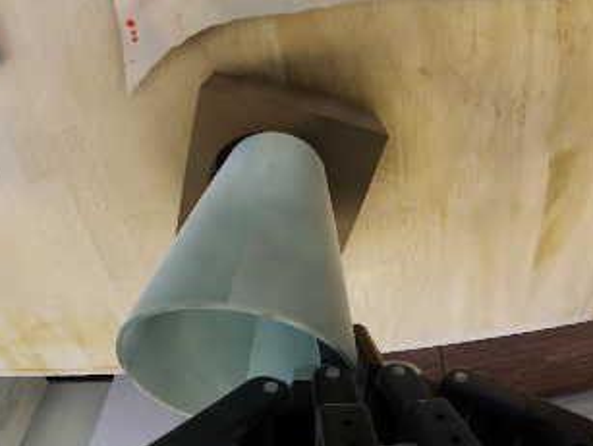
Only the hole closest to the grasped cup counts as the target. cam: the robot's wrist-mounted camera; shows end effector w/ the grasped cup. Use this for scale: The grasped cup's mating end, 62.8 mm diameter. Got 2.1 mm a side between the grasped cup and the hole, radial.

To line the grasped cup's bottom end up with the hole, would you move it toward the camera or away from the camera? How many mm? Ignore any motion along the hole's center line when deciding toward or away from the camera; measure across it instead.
away, 13.5 mm
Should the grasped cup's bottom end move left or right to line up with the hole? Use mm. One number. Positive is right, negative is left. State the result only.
-5.2
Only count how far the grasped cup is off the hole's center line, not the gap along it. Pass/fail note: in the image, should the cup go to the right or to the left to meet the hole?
To the left
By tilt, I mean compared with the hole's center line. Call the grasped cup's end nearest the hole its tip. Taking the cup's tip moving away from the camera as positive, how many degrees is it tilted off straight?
-10°
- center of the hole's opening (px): (264, 186)
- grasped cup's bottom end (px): (275, 174)
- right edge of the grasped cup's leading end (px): (324, 182)
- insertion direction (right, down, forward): [0.06, -0.61, 0.79]
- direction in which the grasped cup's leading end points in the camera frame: [0.13, -0.73, 0.67]
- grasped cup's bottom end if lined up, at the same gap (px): (263, 195)
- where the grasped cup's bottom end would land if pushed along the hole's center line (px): (276, 166)
